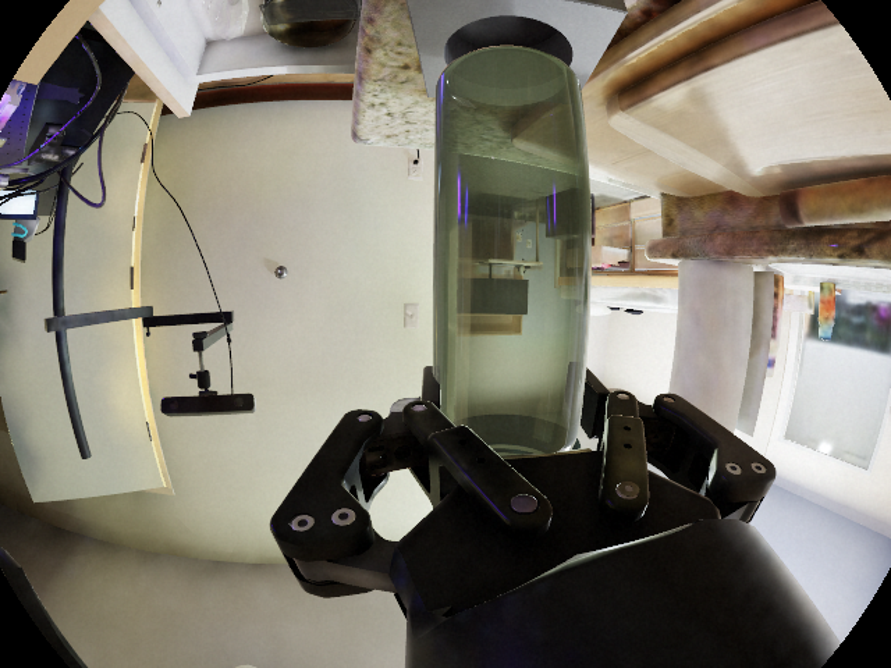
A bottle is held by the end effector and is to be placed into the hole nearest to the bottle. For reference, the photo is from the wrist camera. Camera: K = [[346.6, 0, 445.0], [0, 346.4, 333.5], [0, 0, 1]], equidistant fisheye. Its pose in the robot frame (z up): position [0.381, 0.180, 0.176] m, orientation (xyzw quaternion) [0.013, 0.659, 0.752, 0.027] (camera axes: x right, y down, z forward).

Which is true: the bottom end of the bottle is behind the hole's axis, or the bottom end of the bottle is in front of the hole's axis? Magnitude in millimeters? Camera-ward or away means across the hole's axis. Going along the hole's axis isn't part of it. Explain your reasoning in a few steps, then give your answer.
Leading end at [507, 80], hole at [508, 56]
Gap along the axis ≈ 26.6 mm
Pushed straight in, it lands at [505, 42]
Its miss has a component of 14.8 px toward the viewer
Scale that way ≈ 1.09 px/mm
Offset = 14.8 / 1.09 = 13.6 mm
=> in front, 13.6 mm
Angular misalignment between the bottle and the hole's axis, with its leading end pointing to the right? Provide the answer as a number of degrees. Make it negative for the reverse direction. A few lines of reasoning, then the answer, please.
Leading end at [507, 80]
50 mm back along its center line: [511, 172]
If it were straight, that would be at [511, 171]
The difference has a component of 0.5 px to the right
At about 2.24 px/mm, that's 0.5 / 2.24 = 0.2 mm
Its rear end leans asin(0.2 / 50) = 0° that way
=> 0
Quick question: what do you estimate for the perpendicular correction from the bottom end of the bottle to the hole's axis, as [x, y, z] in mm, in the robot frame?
[-2.9, 13.4, 0.0]
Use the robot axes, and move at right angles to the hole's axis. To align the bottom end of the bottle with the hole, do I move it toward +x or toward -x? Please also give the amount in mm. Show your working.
Move to the right ≈ 1.1 mm, along [-0.99, -0.13, 0.00]
Move away from the viewer ≈ 13.6 mm, along [-0.13, 0.99, 0.00]
x: 1.1 × -0.99 + 13.6 × -0.13 = -2.9 mm
=> -x, 2.9 mm
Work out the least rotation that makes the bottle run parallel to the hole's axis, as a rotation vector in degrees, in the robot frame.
[1, 0, 0]
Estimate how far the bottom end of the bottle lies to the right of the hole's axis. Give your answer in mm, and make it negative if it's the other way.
-1.1
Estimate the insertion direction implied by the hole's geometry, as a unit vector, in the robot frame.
[0.00, 0.00, -1.00]
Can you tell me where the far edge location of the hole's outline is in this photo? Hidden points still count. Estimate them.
[510, 88]
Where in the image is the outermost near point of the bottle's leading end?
[505, 43]
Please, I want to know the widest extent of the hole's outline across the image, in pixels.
130 px
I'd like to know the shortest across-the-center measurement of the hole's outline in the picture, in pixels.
73 px
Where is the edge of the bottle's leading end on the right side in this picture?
[571, 82]
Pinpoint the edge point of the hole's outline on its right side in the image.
[572, 59]
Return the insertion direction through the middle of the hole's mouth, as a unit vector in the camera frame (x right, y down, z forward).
[0.02, -0.99, -0.13]
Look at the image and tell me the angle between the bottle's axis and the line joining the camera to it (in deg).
56°
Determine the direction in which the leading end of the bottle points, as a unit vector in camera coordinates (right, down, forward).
[0.01, -0.99, -0.15]
